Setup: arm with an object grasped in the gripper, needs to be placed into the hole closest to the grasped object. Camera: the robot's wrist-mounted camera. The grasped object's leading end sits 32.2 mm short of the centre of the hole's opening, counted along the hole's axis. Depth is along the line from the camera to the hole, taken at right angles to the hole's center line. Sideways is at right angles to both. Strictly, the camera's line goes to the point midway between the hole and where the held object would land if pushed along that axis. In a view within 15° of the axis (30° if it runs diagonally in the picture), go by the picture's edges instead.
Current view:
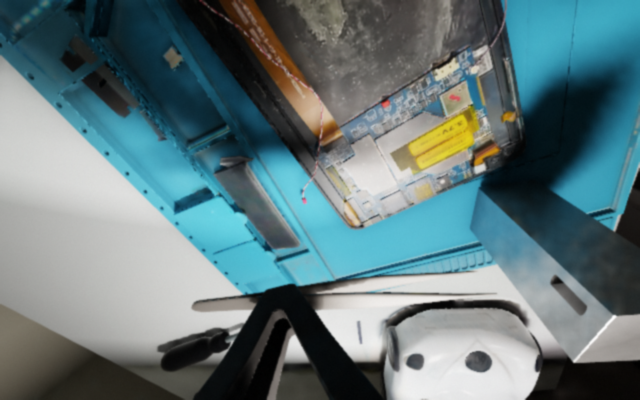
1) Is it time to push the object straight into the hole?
Not yet. Turn the object 9 degrees clockwise, as seen from its tail end. Move the object 7.4 mm toward the bottom of the picture and 6.5 mm further from the camera. Then guide it straight in.

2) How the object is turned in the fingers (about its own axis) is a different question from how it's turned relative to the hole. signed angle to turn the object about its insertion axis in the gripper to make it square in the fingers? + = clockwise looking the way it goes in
+6°

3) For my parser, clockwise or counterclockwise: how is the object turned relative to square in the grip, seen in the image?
counterclockwise

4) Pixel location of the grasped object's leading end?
(487, 281)

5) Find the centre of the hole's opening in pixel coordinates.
(567, 294)

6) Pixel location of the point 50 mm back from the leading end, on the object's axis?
(369, 292)

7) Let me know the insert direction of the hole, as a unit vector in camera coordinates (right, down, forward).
[0.98, -0.14, -0.12]

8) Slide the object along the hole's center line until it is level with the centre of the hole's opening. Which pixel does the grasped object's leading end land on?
(570, 274)

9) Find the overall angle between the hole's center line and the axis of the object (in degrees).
2 degrees
